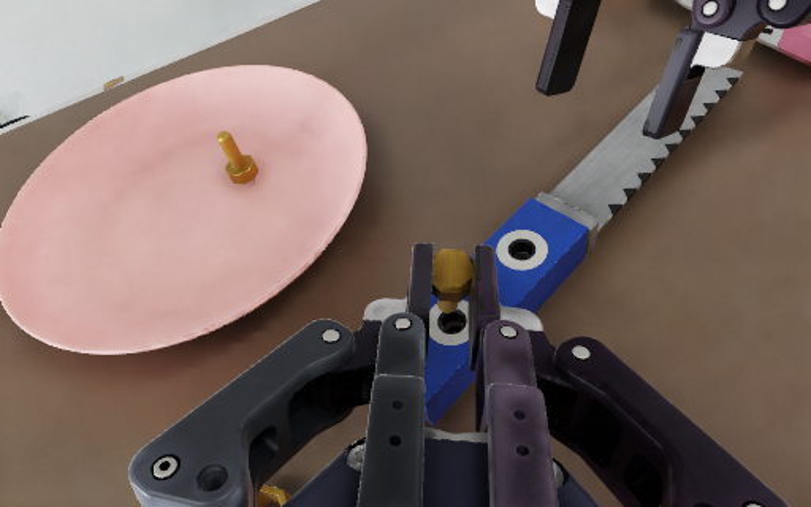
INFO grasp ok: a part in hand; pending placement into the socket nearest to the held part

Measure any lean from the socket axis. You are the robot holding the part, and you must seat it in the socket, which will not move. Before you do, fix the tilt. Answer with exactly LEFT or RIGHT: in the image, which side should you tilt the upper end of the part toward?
LEFT

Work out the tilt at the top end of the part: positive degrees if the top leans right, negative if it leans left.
+8°

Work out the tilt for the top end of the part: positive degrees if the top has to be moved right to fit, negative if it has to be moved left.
-8°

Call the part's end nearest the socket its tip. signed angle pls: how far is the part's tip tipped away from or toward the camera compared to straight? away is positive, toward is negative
+10°

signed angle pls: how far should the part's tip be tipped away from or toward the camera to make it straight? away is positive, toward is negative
-10°
